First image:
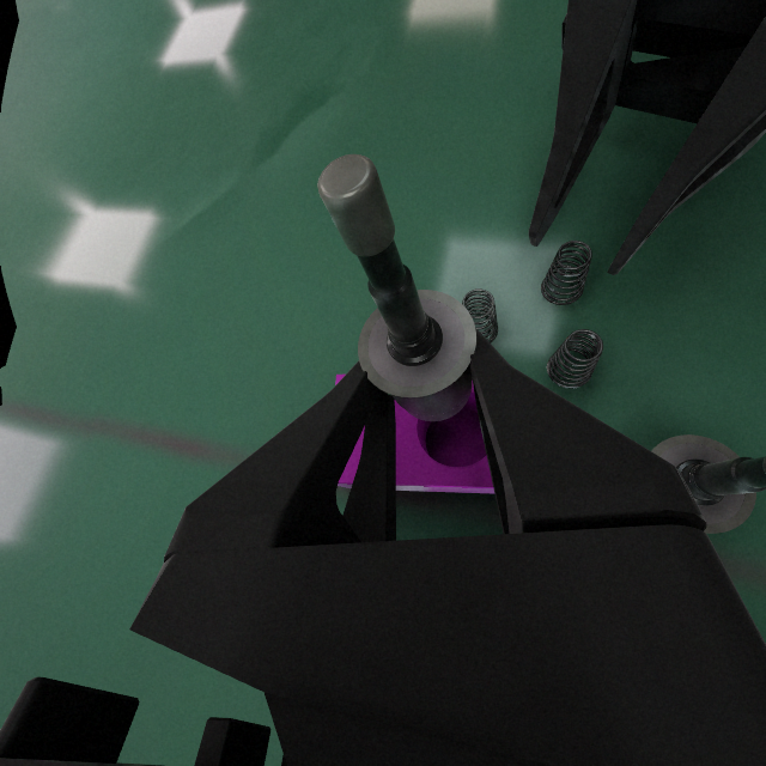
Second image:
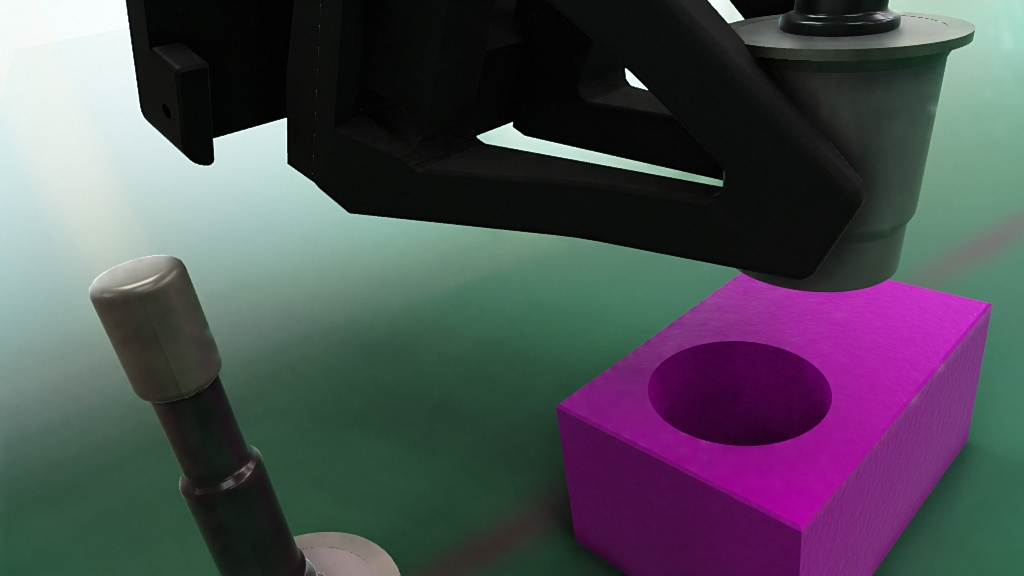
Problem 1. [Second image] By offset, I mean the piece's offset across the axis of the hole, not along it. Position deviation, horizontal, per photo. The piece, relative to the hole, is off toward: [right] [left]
Right
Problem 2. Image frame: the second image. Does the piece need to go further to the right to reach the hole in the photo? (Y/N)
N
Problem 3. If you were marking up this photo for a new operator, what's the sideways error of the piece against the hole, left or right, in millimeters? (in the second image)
Right, 10 mm
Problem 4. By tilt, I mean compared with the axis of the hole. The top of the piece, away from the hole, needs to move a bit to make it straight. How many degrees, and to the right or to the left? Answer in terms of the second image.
4° to the left
